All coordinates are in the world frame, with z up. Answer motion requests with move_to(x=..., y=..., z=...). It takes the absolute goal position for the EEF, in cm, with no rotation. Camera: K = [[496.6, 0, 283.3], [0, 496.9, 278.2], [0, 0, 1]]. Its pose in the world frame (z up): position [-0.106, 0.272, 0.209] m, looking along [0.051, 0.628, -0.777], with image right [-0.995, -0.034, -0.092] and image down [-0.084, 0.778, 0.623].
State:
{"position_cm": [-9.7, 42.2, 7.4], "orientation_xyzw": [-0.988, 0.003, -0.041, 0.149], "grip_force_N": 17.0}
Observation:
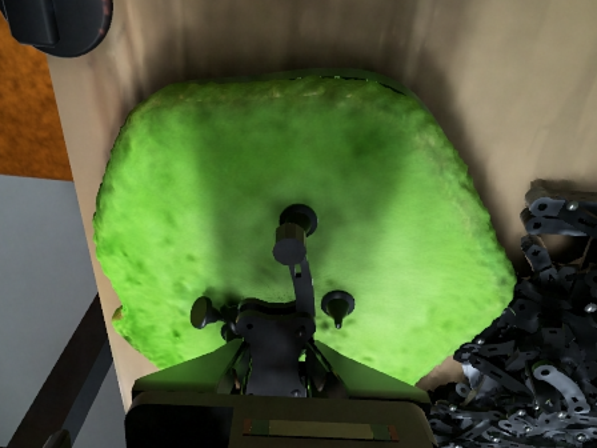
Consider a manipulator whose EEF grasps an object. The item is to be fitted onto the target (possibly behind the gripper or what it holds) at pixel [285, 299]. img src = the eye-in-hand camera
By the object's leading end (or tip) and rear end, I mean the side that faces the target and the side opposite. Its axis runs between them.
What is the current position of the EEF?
[-9.7, 42.2, 7.4]
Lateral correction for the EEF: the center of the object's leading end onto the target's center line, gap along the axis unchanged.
move_to(x=-9.8, y=43.0, z=7.4)
